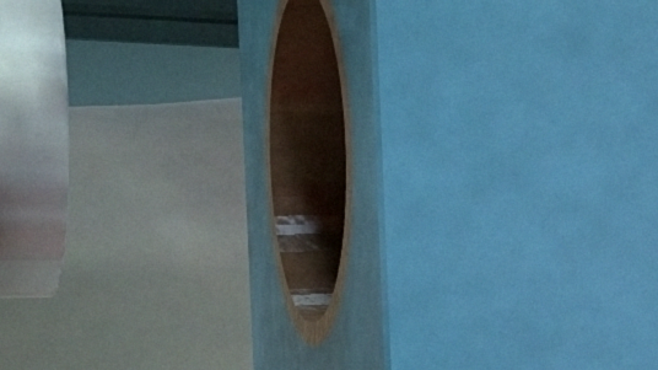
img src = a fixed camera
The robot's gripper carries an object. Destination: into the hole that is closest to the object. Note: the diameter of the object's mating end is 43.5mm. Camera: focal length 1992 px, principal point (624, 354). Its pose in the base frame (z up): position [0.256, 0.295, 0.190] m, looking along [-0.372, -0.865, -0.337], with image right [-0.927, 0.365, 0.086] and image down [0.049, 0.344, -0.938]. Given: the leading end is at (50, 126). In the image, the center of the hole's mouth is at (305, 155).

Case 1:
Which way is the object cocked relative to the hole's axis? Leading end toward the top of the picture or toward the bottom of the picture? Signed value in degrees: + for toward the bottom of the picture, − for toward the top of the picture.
1

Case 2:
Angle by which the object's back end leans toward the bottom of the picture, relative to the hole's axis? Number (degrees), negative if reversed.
-1

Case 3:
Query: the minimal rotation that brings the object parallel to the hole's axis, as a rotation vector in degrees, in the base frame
[0, 1, 0]

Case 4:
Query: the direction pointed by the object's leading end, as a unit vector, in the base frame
[-1.00, 0.01, -0.02]

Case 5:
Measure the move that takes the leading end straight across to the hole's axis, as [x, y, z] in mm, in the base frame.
[0.0, -0.1, -4.2]
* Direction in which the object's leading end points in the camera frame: [0.93, -0.03, 0.37]
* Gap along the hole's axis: 0.033 m
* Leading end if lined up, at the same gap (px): (50, 158)
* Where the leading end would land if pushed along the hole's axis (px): (306, 125)
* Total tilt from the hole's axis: 1°
